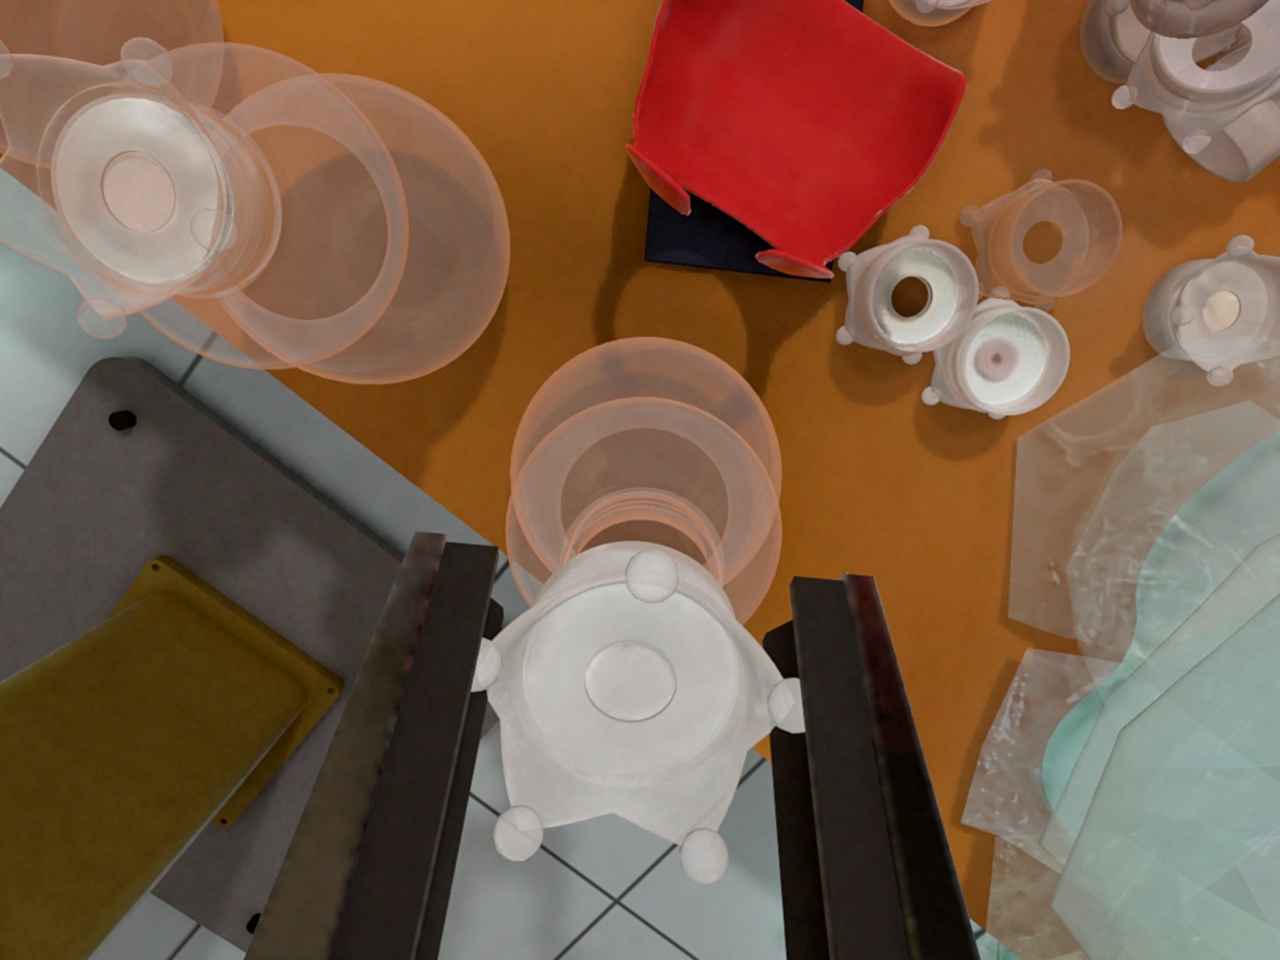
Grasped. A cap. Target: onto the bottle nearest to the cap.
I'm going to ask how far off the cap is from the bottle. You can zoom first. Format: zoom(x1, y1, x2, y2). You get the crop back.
zoom(340, 340, 840, 840)
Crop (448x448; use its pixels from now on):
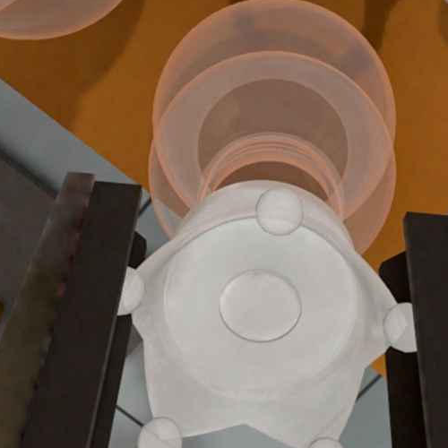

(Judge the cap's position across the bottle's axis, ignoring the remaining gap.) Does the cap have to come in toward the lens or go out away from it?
out

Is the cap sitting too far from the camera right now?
No

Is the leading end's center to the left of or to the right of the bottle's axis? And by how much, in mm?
Left, 1.0 mm

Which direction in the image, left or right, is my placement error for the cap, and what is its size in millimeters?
Left, 1.0 mm

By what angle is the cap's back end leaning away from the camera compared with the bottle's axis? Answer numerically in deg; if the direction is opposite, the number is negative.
-1.2
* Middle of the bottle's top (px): (268, 221)
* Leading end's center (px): (261, 269)
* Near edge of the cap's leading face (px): (266, 179)
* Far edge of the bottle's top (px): (265, 286)
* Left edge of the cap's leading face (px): (167, 265)
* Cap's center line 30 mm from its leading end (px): (258, 355)
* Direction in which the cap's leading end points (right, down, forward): [0.01, -0.23, 0.97]
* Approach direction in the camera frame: [0.02, -0.25, 0.97]
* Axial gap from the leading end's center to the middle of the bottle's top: 31.7 mm
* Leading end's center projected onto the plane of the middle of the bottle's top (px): (265, 211)
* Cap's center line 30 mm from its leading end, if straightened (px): (256, 359)
